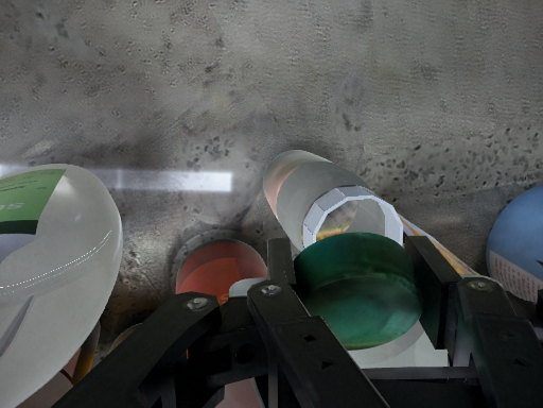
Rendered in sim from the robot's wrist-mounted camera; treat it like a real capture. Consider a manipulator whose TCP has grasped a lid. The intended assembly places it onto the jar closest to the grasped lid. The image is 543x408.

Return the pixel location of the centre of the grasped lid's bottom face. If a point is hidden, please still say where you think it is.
(348, 273)

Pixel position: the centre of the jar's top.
(358, 241)

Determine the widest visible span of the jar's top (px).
97

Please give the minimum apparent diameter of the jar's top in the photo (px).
85

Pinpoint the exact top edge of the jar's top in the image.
(361, 194)

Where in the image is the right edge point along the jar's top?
(403, 238)

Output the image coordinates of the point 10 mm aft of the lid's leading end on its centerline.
(352, 297)

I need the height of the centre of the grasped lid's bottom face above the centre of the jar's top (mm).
18.9

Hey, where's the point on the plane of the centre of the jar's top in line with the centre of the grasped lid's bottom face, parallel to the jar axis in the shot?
(331, 252)

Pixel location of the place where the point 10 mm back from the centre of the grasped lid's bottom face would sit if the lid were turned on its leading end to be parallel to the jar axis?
(359, 286)

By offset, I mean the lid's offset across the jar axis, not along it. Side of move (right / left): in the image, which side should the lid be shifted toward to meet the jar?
Right

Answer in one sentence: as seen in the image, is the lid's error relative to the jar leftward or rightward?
Its error is leftward.

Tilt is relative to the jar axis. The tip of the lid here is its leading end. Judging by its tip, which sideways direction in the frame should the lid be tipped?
Left

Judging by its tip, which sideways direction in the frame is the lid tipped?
Right

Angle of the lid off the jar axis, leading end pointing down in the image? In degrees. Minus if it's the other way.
-26

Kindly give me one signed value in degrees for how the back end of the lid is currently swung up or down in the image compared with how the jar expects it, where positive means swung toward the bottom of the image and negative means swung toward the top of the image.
+26°

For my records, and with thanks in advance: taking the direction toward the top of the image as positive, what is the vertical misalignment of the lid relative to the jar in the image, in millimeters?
-3.6 mm

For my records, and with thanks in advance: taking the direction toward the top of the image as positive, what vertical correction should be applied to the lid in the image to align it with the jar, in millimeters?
+3.6 mm

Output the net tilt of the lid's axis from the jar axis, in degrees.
27
